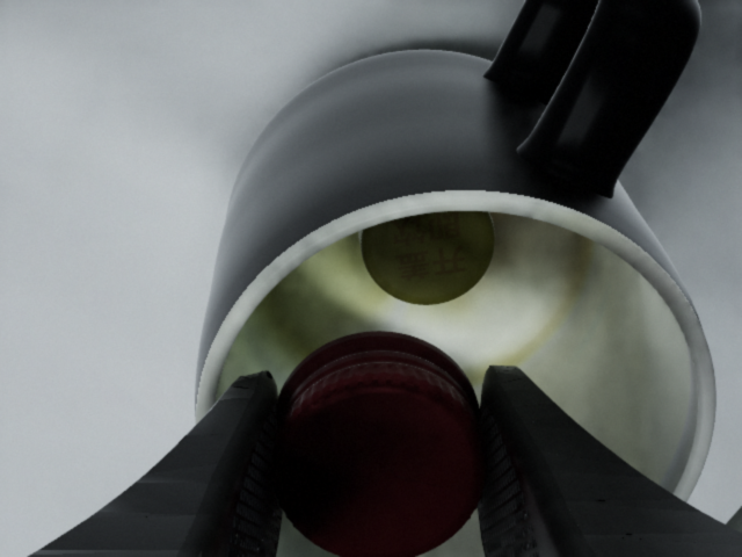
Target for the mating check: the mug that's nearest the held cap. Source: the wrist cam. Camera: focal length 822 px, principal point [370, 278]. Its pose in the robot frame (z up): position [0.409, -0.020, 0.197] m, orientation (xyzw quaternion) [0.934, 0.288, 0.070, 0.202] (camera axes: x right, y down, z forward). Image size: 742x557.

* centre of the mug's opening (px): [456, 441]
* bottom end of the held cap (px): [377, 426]
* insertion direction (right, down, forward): [-0.01, -0.42, 0.91]
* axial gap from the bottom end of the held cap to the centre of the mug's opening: 3.8 mm
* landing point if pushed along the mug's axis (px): [376, 411]
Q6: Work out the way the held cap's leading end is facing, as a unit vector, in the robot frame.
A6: [0.04, -0.08, -1.00]
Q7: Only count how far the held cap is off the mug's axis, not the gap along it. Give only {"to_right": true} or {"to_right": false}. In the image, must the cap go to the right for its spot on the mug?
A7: {"to_right": true}
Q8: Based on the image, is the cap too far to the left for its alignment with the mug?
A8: Yes
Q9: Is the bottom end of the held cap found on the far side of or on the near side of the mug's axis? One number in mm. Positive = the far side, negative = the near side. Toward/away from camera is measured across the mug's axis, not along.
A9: -7.0
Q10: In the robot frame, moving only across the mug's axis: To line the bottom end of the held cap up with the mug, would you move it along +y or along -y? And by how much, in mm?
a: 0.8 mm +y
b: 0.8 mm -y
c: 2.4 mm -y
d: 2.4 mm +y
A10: d
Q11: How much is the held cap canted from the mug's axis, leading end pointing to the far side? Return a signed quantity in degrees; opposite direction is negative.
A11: 5
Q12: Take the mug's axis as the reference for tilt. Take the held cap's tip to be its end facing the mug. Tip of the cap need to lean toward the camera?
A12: Yes
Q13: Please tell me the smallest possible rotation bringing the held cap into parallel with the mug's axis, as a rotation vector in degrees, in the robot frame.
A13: [5, 3, 0]
